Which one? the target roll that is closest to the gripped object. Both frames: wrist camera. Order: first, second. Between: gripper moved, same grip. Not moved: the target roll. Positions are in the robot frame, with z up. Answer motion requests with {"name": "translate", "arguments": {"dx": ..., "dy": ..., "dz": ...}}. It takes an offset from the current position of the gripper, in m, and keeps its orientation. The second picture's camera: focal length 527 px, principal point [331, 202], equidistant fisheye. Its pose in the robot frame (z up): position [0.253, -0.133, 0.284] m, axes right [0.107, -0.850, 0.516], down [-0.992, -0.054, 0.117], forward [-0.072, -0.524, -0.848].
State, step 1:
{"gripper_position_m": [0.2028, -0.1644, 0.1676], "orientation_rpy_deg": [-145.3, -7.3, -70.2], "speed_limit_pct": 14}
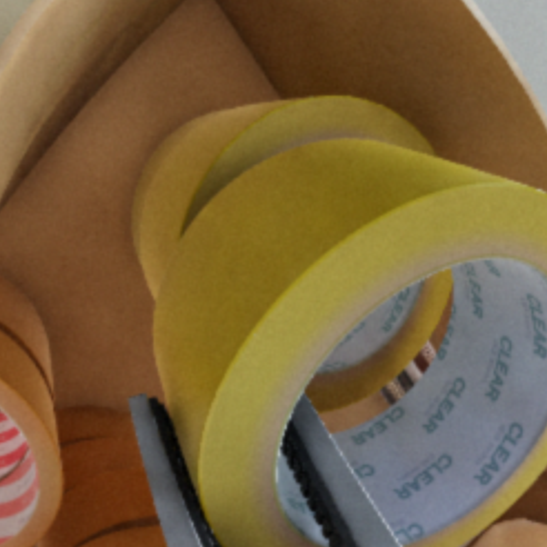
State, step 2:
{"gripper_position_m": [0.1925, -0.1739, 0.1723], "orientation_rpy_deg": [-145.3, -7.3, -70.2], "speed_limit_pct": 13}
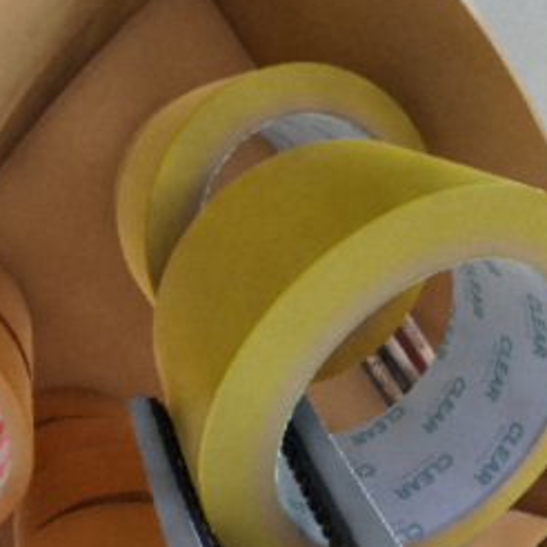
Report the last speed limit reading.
13%
